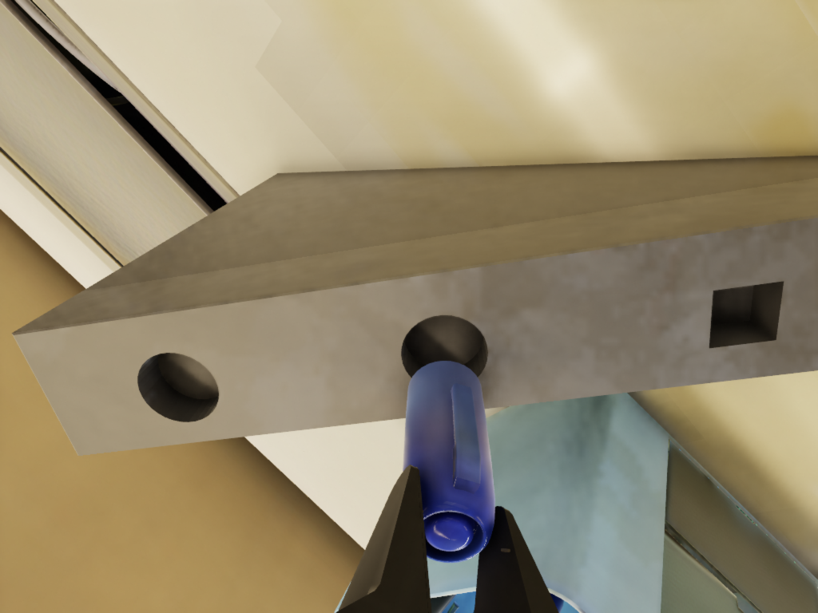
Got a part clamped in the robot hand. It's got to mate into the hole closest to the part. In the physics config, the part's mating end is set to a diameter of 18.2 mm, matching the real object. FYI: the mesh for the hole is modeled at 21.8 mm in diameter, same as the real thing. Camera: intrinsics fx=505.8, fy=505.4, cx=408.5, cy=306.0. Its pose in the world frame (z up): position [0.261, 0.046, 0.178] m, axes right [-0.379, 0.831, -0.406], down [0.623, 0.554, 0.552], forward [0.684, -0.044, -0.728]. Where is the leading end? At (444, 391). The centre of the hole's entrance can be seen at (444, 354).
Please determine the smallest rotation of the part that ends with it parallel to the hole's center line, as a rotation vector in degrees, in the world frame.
[0, 0, 0]
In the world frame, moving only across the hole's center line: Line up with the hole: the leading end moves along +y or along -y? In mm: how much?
3.7 mm -y
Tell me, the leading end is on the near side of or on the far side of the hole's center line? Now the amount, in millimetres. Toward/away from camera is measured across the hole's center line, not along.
7.2 mm to the far side
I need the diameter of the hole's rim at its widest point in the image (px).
87
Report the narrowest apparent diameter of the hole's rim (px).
75
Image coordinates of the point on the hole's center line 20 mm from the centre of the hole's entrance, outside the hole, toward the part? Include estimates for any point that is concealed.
(446, 400)
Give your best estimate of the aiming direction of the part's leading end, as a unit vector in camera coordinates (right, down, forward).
[0.04, -0.41, 0.91]
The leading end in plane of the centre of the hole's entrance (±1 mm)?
No
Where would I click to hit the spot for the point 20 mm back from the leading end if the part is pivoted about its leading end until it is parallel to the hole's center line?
(446, 443)
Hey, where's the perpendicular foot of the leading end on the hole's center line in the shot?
(444, 365)
